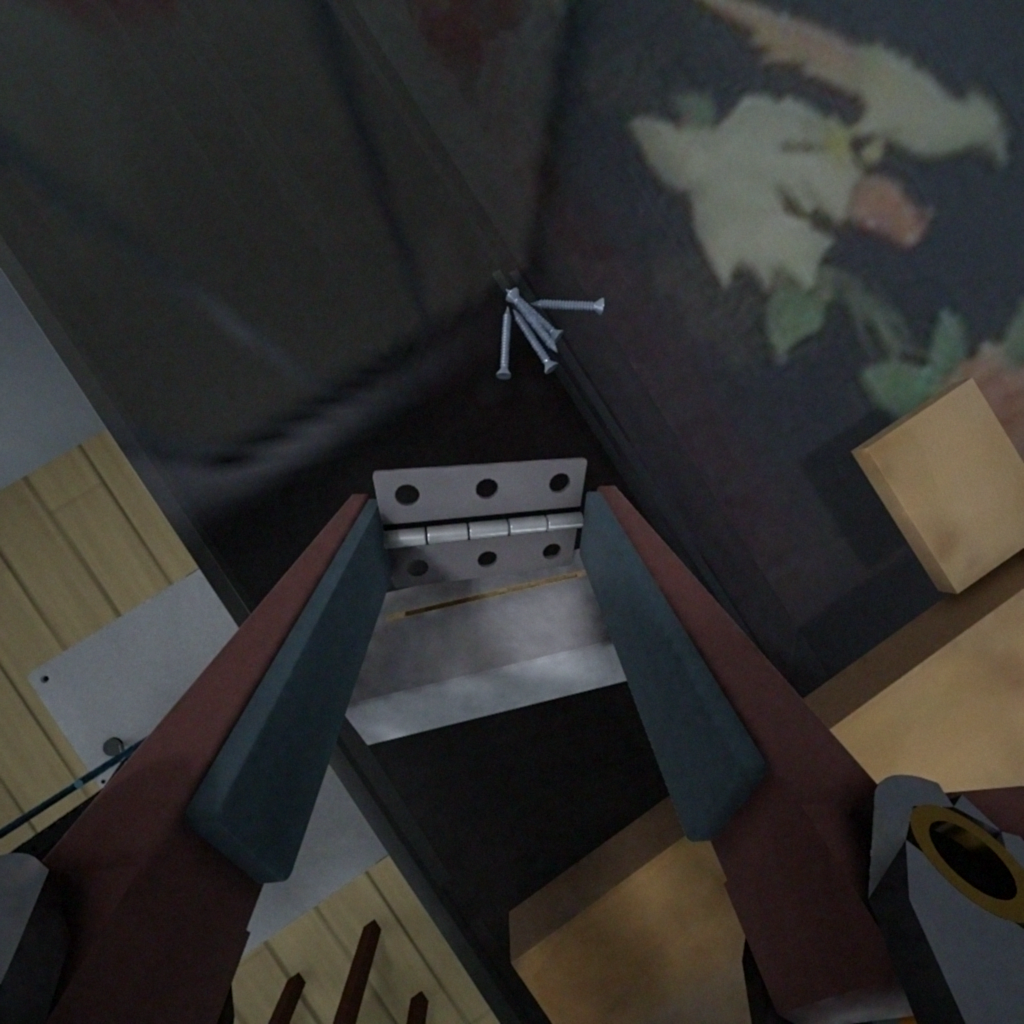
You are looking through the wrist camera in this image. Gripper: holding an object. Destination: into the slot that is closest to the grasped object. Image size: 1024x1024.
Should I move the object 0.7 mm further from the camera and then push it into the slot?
Not yet. That move goes the wrong way. Tilt the object's tail end 10.8° to the left, pivoting on its leading end. Roll it 4.3° clockwise, as seen from its tail end. Move the object 0.7 mm nearer to the camera. Then slide it straight in.
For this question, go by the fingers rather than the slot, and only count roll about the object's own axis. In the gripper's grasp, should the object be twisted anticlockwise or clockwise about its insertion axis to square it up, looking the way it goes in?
Clockwise
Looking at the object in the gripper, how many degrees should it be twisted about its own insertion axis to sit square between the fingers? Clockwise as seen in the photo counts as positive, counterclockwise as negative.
9.3°
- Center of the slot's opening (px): (491, 594)
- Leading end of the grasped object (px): (487, 575)
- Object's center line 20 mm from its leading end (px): (486, 513)
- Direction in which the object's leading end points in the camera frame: [-0.03, 0.86, 0.52]
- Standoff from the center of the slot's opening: 6.5 mm
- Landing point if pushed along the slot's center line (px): (491, 592)
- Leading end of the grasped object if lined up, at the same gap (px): (487, 577)
